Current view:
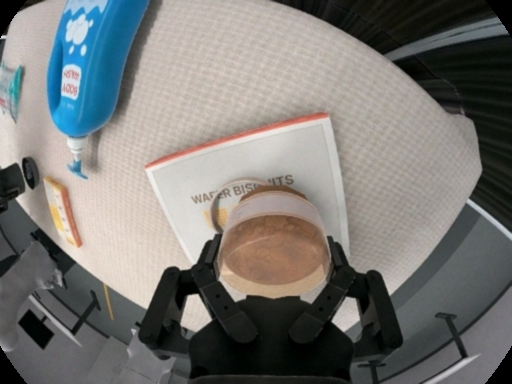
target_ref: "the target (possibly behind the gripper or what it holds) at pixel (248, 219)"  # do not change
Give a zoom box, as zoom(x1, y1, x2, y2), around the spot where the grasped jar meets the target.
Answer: zoom(100, 100, 330, 330)
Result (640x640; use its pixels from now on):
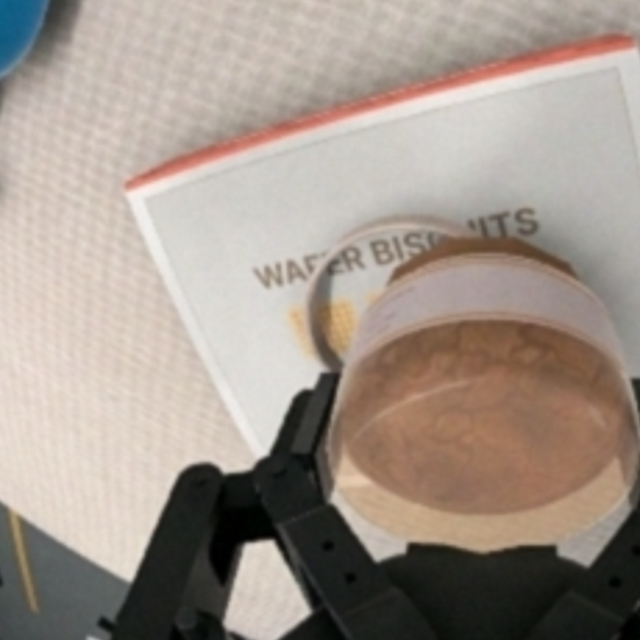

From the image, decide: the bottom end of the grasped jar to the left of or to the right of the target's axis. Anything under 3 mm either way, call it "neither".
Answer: Right

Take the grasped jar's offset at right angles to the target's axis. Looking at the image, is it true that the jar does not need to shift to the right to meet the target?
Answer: Yes

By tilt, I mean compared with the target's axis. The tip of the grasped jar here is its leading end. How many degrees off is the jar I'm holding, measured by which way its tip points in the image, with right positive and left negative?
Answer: -4°

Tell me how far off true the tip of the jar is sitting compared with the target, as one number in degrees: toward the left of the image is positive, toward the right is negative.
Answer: 4°

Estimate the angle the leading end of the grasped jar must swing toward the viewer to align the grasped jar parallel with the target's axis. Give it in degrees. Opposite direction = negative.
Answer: -7

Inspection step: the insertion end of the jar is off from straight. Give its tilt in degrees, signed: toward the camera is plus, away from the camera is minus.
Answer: 7°

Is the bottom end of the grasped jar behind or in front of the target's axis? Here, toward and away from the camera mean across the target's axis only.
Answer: In front
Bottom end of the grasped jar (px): (483, 332)
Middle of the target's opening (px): (412, 331)
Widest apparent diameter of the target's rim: 215 px
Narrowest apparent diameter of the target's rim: 179 px
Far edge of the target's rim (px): (399, 412)
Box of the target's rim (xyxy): [308, 232, 519, 413]
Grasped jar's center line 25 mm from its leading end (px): (484, 385)
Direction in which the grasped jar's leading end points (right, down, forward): [0.06, -0.53, 0.84]
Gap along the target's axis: 9 mm
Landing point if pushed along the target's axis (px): (484, 319)
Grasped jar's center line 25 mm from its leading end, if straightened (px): (480, 376)
